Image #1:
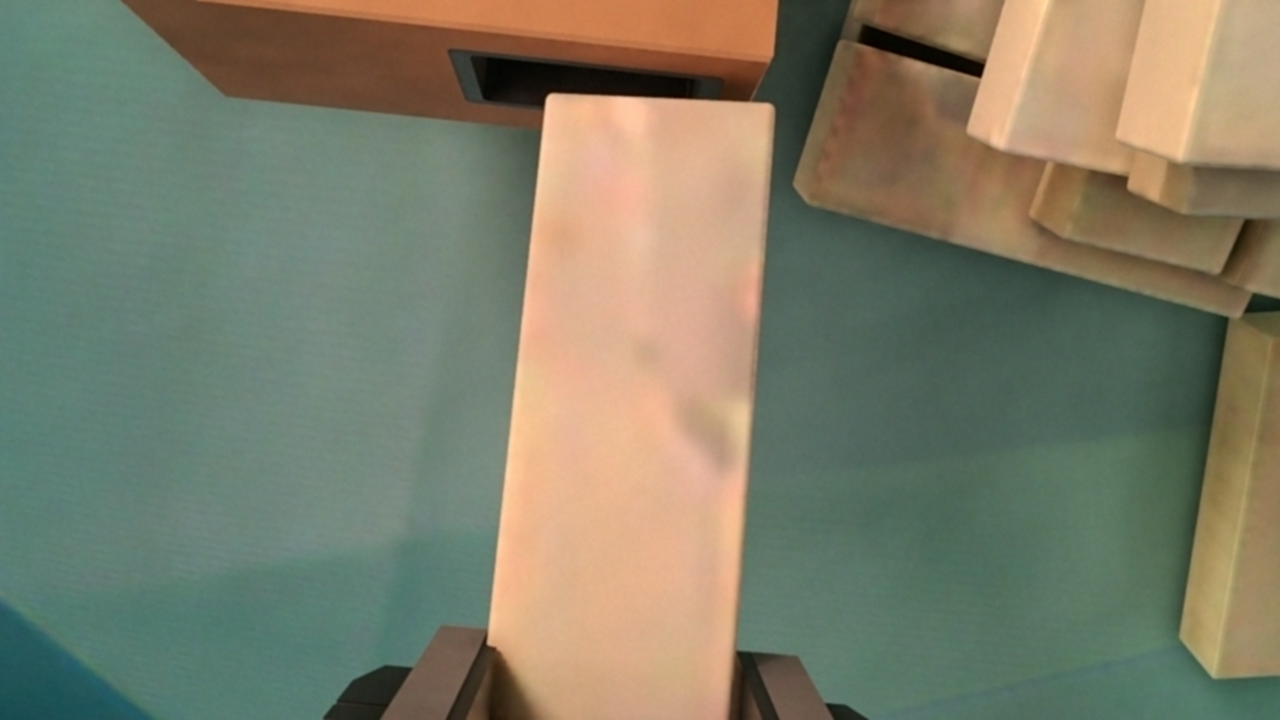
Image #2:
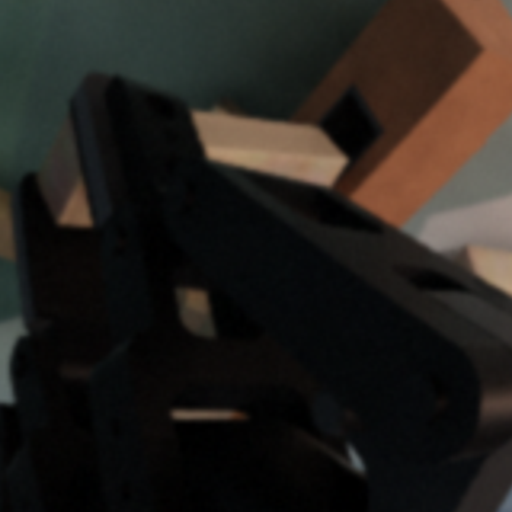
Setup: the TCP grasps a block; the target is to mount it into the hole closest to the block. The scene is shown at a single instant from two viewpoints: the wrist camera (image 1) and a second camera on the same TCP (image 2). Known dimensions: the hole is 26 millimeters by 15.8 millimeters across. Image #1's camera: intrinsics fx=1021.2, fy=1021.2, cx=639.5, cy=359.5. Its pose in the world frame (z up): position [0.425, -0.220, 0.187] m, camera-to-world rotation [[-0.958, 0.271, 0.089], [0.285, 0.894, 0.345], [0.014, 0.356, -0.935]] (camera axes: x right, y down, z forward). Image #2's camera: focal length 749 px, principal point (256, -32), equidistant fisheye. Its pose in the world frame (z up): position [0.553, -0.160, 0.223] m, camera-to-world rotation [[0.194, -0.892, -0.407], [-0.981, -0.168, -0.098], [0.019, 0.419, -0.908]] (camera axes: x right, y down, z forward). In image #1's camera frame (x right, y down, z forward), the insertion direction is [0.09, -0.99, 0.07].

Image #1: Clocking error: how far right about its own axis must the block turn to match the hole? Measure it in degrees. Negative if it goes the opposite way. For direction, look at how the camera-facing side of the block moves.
9
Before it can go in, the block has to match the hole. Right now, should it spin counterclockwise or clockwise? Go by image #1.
clockwise
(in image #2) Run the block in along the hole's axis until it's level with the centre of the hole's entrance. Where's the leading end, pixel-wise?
(321, 179)
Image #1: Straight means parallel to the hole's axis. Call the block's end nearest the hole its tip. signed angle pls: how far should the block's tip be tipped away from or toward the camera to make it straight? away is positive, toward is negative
-5°
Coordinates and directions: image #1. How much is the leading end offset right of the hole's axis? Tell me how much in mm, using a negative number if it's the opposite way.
9.3
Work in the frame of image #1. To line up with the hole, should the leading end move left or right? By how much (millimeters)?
Left, 9.3 mm
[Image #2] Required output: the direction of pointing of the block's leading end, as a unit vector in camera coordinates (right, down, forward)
[0.71, 0.23, 0.66]
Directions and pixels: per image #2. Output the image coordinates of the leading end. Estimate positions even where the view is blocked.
(310, 178)
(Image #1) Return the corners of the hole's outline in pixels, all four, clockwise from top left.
(468, 54), (703, 79), (689, 122), (483, 100)
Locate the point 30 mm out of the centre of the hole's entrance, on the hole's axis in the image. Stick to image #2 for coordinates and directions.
(251, 129)
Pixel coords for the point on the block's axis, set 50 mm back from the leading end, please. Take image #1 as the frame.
(624, 568)
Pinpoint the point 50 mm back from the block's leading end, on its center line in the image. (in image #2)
(162, 168)
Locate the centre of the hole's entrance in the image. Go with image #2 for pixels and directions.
(334, 144)
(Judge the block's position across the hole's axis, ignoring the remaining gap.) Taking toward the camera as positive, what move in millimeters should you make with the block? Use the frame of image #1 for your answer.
-4.5 mm
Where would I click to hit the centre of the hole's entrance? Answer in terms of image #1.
(586, 90)
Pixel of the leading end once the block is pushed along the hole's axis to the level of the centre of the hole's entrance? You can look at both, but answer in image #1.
(667, 86)
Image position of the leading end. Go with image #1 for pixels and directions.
(664, 121)
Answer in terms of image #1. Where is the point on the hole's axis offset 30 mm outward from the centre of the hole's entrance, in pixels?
(562, 342)
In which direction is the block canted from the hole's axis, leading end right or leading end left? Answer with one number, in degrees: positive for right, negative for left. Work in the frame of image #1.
0
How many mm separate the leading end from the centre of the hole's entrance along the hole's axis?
4.2 mm
